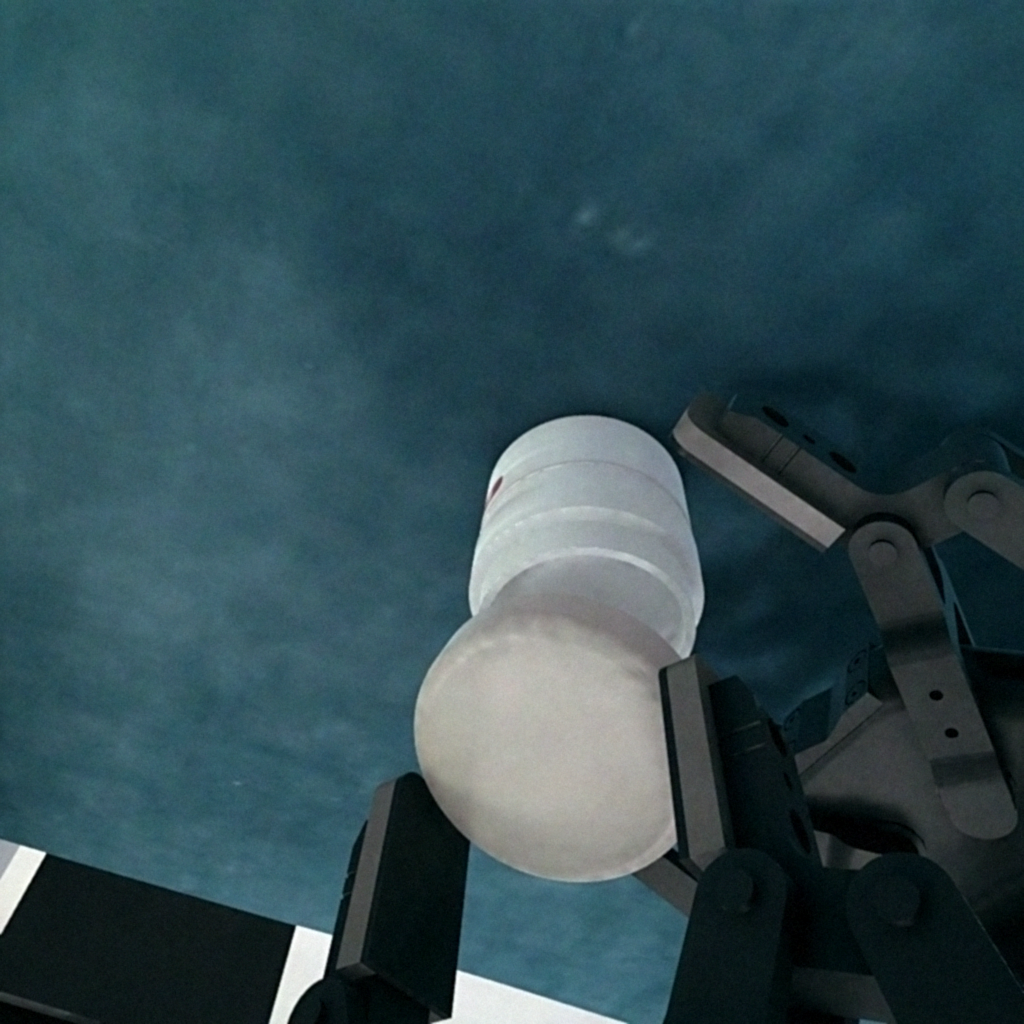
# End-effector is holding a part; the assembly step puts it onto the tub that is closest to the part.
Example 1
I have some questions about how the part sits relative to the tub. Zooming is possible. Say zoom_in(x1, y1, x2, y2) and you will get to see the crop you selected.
zoom_in(310, 510, 750, 950)
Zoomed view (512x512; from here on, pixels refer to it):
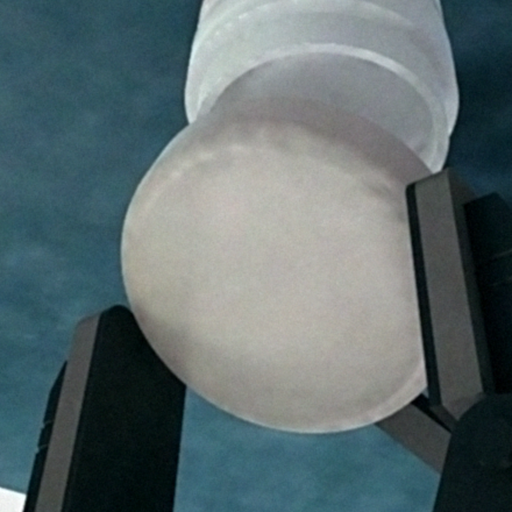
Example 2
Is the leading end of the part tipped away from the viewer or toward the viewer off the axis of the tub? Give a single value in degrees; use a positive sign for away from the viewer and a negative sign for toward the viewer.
19.2
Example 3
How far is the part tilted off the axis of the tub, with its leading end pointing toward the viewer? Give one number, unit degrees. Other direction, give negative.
-19.2
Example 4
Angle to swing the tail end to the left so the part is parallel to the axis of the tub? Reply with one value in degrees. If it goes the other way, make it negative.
-12.1
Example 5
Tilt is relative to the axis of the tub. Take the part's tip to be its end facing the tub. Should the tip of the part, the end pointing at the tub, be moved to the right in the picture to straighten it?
No
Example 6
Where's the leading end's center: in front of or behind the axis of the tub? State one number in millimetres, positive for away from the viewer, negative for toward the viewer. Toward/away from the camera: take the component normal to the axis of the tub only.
9
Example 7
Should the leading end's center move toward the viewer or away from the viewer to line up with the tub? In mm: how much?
toward, 9 mm
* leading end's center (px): (296,251)
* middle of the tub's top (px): (320,143)
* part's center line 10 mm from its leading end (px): (281,282)
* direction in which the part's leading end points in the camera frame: [0.28, -0.27, 0.92]
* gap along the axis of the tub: 16 mm
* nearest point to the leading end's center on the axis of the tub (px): (320,213)
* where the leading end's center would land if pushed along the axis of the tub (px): (297,180)
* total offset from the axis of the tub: 10 mm
